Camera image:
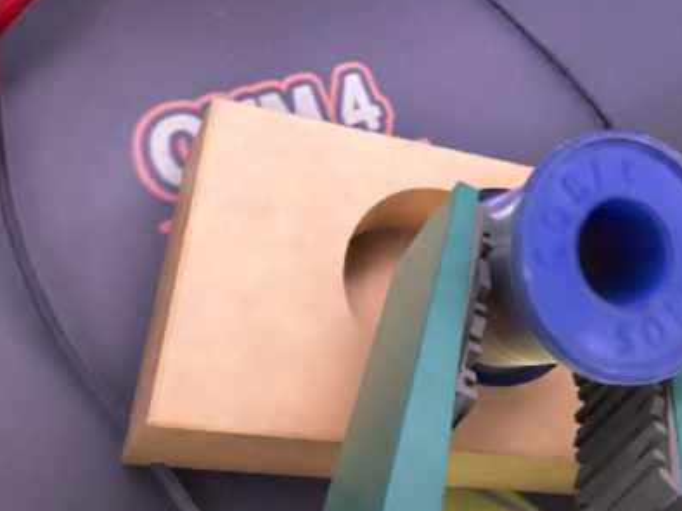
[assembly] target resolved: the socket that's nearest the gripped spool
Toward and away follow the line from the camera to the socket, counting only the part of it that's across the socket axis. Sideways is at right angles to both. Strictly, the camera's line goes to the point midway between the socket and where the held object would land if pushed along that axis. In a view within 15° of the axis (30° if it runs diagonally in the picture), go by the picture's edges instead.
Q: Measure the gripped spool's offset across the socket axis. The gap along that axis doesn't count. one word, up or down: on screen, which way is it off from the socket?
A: down
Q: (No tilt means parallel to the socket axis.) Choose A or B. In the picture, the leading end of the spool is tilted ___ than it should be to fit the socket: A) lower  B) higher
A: B
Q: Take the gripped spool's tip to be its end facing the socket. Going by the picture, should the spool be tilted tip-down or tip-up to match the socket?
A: tip-down
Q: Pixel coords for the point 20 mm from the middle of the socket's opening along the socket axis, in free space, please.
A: (478, 243)
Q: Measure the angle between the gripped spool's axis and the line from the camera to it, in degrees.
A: 24
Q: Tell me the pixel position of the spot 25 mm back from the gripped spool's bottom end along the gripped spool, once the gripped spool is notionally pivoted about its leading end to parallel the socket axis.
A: (555, 238)
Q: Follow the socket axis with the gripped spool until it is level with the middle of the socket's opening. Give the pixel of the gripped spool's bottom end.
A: (464, 313)
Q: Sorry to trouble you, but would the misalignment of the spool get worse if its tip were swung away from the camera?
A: Yes
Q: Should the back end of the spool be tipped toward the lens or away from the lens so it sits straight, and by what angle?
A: Away from the lens, 11°
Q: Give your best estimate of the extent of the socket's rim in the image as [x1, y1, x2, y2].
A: [343, 187, 528, 378]
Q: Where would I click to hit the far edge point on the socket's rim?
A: (502, 226)
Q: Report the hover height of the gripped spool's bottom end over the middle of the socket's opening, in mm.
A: 17.0
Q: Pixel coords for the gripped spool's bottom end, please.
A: (497, 286)
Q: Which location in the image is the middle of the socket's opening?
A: (439, 279)
